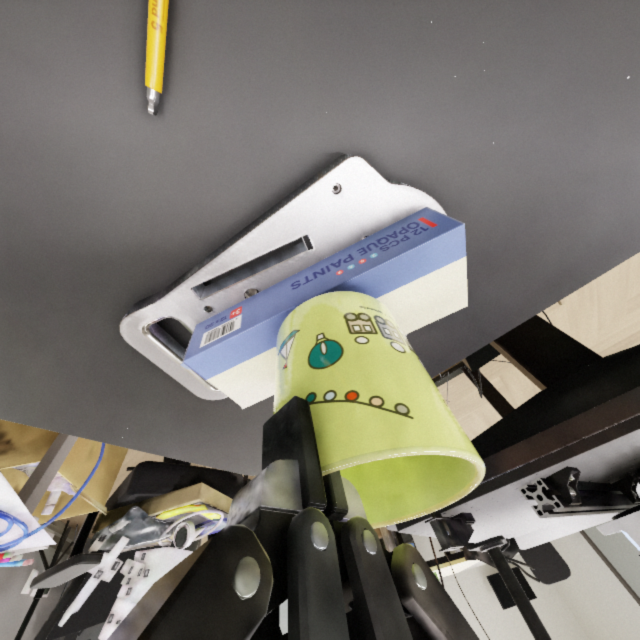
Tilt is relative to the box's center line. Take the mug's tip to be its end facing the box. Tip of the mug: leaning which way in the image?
Right

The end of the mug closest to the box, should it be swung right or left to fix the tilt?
It should be swung left.

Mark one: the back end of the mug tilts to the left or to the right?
left
